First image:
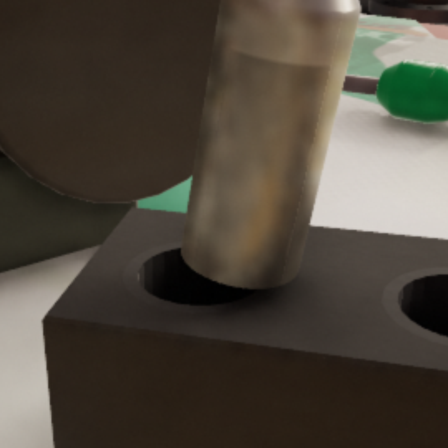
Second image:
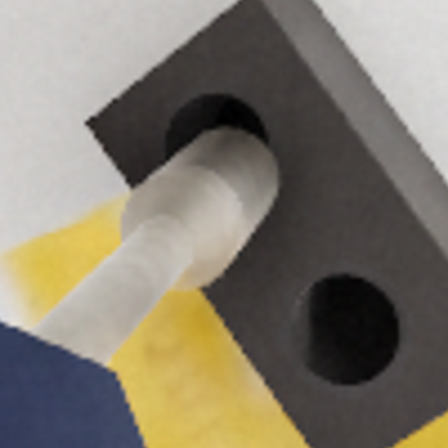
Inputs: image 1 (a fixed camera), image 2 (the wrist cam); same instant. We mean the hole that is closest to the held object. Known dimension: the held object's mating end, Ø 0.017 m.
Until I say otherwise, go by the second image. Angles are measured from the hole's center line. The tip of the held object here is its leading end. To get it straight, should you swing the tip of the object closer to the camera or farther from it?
closer

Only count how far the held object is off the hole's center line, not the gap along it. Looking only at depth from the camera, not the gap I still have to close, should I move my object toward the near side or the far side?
Toward the far side.

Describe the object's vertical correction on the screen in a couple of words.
Move it up

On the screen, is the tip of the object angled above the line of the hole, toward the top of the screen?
Yes

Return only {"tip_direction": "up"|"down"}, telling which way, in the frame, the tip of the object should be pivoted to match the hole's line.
{"tip_direction": "down"}

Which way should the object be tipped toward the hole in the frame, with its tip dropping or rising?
dropping
